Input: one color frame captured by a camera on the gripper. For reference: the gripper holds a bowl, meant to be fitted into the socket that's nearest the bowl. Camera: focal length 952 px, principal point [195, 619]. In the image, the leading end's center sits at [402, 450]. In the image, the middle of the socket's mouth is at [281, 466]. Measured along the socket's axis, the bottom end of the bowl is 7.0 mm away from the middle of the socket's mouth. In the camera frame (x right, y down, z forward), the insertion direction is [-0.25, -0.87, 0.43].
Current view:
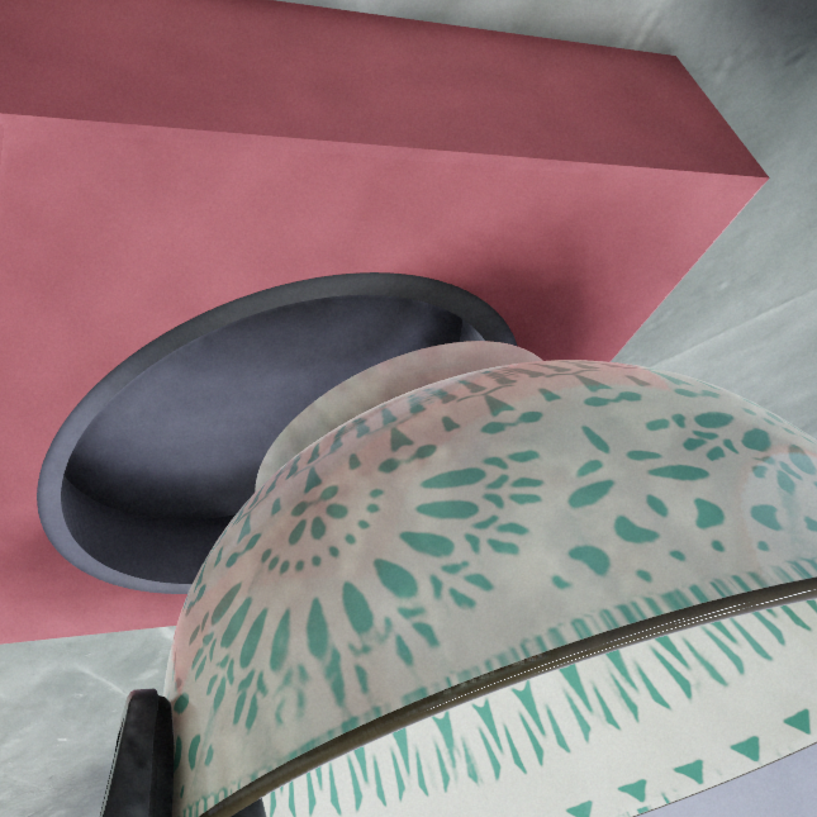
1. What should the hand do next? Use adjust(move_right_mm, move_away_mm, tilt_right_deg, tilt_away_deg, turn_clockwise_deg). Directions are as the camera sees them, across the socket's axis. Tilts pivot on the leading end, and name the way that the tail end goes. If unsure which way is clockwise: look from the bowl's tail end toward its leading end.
adjust(-20.6, 0.8, 0, 0, 0)
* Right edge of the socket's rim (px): [497, 375]
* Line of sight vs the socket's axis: 57°
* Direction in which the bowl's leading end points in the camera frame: [-0.24, -0.87, 0.43]
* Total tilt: 0°
